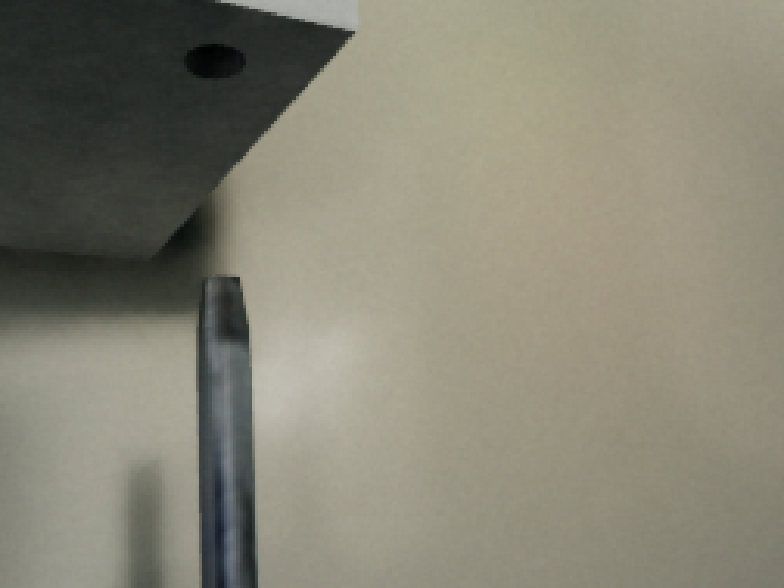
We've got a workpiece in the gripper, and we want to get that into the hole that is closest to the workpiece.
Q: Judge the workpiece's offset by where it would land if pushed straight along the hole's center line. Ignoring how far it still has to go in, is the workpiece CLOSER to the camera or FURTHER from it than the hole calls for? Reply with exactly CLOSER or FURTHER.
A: FURTHER
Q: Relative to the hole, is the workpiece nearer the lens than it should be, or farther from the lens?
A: Farther
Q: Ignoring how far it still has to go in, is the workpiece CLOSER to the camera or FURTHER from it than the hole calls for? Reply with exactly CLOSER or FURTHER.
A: FURTHER
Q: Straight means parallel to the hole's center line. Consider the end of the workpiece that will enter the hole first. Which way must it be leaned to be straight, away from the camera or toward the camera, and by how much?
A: Away from the camera, 3°
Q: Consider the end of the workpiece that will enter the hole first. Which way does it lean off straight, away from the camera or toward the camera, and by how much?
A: Toward the camera, 3°
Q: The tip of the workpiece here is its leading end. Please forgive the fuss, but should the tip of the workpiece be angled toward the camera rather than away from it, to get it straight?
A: No
